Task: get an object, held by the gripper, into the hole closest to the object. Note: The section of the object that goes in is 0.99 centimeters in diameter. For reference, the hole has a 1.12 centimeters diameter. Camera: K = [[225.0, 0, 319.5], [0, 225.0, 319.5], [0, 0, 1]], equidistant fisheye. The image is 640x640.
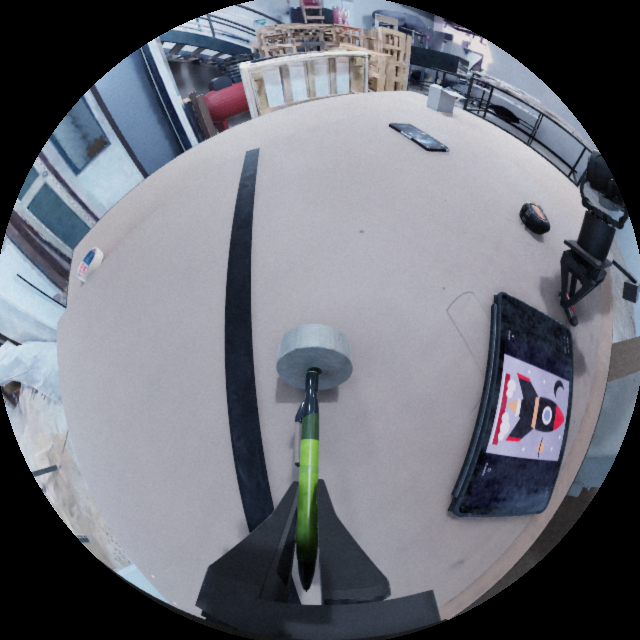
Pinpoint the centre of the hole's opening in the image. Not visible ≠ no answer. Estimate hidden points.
(314, 371)
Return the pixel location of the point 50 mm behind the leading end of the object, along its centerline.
(309, 438)
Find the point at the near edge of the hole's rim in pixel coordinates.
(314, 367)
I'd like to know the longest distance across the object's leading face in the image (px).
11 px
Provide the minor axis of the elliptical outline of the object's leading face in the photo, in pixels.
6 px
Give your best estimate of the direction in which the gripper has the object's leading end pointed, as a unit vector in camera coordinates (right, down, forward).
[0.01, -0.69, 0.72]
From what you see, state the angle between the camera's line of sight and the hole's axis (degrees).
56°
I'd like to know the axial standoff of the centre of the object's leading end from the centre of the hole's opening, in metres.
0.0001 m
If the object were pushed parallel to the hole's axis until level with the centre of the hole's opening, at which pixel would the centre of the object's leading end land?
(312, 372)
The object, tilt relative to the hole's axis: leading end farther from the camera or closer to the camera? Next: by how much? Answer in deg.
Closer, 1°
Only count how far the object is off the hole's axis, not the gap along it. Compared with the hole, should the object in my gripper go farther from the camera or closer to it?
It should go closer to the camera.
